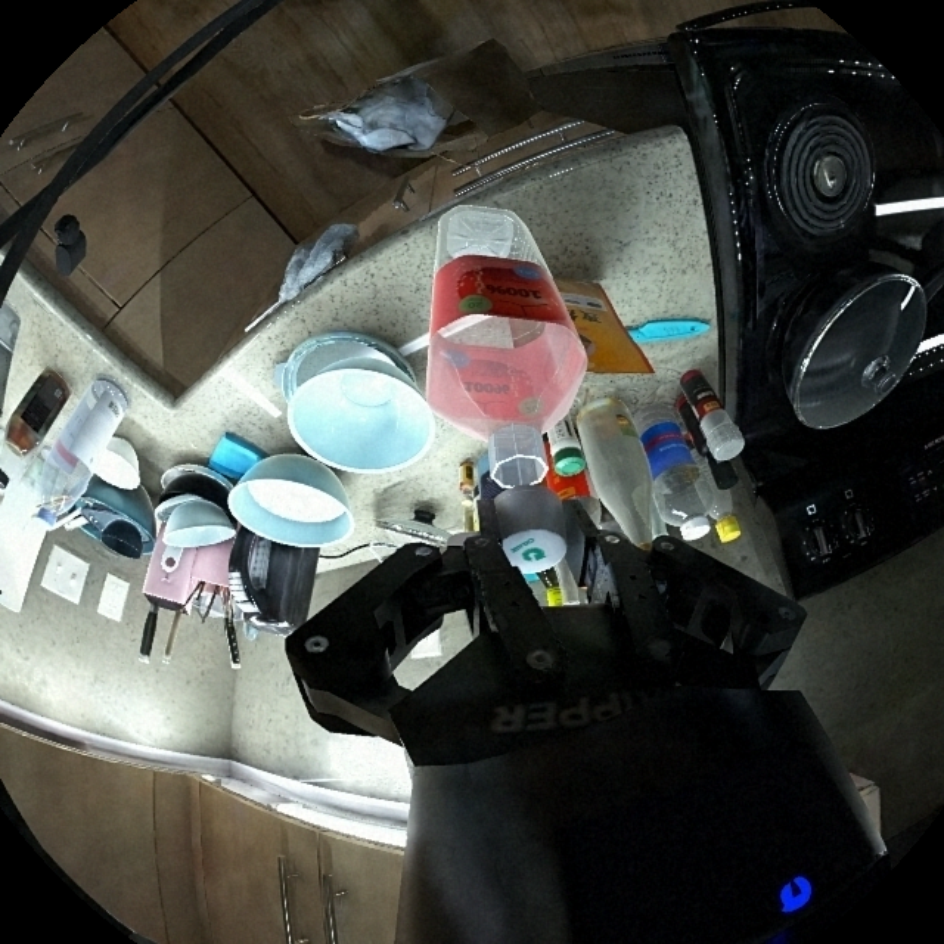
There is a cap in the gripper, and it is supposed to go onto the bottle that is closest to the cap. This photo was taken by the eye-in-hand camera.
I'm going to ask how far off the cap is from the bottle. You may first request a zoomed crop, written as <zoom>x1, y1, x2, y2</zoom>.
<zoom>410, 400, 600, 590</zoom>
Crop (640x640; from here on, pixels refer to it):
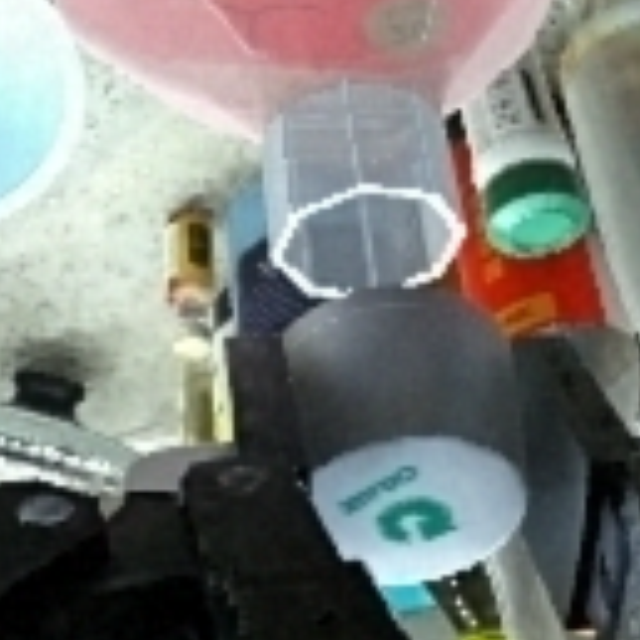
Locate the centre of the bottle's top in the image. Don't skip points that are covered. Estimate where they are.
(368, 245)
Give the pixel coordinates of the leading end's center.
(388, 375)
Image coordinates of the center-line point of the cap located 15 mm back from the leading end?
(401, 463)
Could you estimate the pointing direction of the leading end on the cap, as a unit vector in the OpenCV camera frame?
[-0.01, -0.65, 0.76]
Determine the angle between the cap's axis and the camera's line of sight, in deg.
46.9
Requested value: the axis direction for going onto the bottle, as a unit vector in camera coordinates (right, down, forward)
[-0.05, -0.80, 0.59]
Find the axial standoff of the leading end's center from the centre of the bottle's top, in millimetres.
20.8
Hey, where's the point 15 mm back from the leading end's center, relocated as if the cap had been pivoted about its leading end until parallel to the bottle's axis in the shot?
(402, 477)
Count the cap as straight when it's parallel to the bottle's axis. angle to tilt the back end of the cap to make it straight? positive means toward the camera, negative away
-13.2°
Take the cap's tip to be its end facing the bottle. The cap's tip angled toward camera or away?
away
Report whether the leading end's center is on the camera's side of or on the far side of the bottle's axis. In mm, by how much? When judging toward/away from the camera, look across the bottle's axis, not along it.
0.3 mm to the far side
